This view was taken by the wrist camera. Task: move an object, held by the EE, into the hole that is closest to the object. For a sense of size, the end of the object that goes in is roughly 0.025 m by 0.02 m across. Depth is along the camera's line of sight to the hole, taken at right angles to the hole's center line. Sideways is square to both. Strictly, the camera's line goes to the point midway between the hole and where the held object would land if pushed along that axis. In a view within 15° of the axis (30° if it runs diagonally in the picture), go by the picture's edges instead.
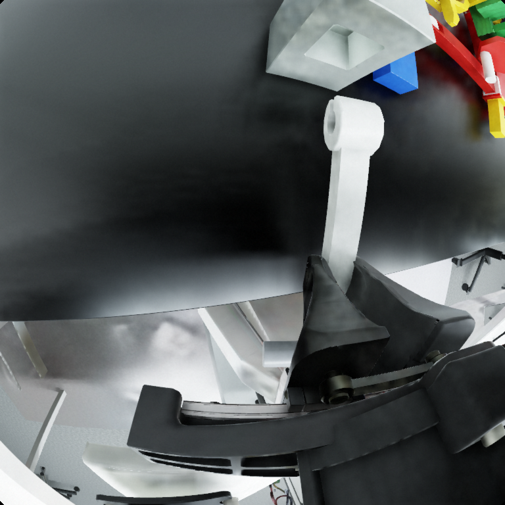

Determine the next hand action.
Swing the object's tail end 9 degrees toward the camera, pivoting on its leading end. Roll it 13 degrees clockwise, as seen from its tail end. Move the object 4.2 mm left and 7.1 mm toward the camera. Then push it straight in.

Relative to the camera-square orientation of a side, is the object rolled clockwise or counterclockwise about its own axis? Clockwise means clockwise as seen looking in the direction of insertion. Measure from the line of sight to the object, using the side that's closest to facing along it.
clockwise
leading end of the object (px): (352, 100)
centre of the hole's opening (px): (342, 50)
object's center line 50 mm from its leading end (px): (345, 207)
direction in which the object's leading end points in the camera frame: [0.03, -0.93, -0.38]
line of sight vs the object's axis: 75 degrees
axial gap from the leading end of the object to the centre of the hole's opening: 24.0 mm
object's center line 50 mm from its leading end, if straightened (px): (345, 208)
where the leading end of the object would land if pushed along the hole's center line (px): (352, 58)
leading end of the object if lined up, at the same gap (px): (343, 93)
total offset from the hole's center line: 8.3 mm
